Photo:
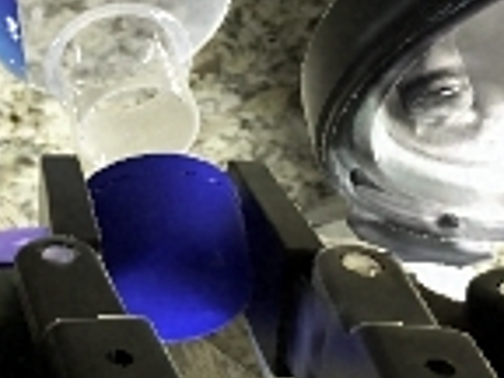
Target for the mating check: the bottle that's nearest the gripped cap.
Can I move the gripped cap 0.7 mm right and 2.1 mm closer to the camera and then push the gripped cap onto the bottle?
No. Tilt the gripped cap's back end 5.6 deg right and 3.6 deg closer to the camera, pivoting on its leading end. Then make that move, and push it straight on.

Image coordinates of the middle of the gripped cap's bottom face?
(154, 206)

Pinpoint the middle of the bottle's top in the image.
(136, 129)

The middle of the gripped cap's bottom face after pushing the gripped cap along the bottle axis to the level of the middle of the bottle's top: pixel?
(135, 137)
